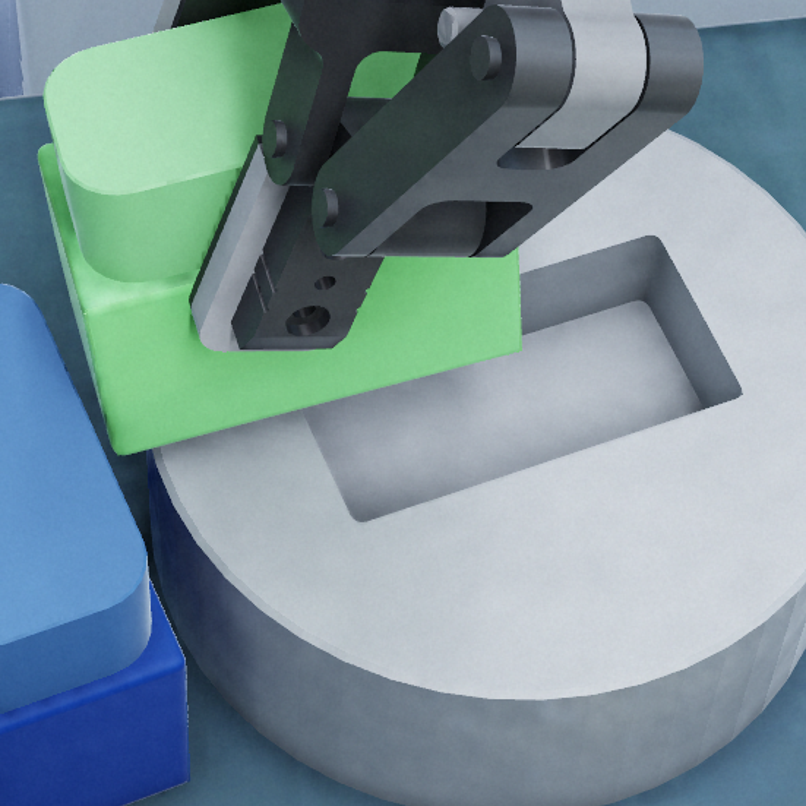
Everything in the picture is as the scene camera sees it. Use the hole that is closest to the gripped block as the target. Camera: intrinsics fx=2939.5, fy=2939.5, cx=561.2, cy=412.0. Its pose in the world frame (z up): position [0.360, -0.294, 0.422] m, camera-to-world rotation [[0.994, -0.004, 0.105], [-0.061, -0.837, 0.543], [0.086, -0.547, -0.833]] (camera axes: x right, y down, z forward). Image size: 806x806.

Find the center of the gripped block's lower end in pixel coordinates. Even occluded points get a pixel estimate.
[295, 325]
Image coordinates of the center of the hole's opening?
[511, 372]
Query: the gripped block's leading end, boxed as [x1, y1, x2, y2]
[69, 197, 525, 461]
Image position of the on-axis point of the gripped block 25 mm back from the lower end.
[281, 224]
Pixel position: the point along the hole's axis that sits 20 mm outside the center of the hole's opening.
[520, 299]
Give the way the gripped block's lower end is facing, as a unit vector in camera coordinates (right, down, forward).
[0.01, 0.57, 0.82]
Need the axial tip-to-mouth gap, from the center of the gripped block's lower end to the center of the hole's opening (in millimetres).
5.5
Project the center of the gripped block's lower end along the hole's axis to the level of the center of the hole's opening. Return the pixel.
[295, 345]
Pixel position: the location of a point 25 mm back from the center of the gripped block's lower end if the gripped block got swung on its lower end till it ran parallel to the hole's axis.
[297, 228]
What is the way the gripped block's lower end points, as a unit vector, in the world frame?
[0.09, -0.04, -1.00]
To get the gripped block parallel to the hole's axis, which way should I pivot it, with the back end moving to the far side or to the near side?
Near side
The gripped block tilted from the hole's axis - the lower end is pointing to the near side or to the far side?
Near side
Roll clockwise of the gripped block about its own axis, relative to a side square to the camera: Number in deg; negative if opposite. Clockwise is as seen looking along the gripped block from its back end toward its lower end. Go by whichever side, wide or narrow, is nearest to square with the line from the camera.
-8
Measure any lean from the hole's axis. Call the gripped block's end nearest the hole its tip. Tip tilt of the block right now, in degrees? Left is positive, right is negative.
-5°
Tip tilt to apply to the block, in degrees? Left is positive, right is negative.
+5°
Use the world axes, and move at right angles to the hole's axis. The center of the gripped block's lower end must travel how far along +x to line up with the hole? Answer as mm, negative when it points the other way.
33.7
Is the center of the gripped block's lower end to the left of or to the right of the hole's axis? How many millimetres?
34.0 mm left
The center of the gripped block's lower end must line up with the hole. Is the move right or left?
Right
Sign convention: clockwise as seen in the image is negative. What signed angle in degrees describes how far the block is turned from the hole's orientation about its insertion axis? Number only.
-6
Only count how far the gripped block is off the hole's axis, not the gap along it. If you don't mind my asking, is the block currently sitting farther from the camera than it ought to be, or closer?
farther
